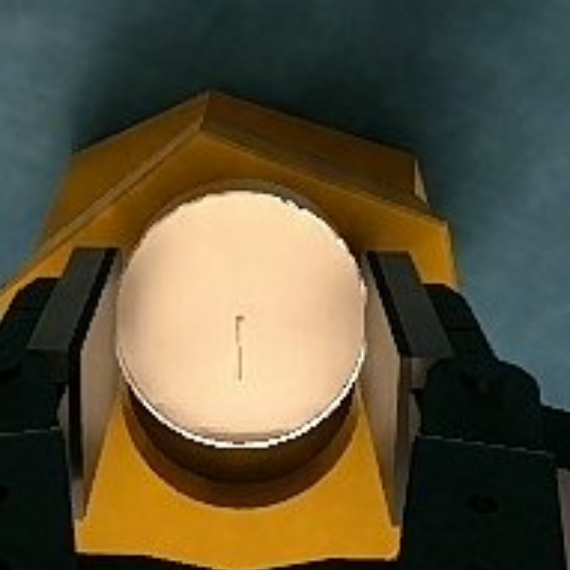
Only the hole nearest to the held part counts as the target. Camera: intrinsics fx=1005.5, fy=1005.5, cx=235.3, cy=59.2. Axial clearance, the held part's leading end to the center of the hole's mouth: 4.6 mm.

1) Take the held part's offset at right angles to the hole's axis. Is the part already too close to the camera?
Yes
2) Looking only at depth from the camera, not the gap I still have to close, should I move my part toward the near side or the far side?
Toward the far side.
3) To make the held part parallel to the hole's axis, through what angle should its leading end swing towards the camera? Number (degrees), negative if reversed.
+1
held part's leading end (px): (240, 294)
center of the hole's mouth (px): (241, 390)
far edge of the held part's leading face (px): (240, 410)
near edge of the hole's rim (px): (241, 269)
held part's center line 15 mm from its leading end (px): (240, 320)
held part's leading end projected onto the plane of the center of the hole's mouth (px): (240, 287)
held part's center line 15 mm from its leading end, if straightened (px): (240, 321)
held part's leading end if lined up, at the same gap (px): (241, 400)
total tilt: 1°
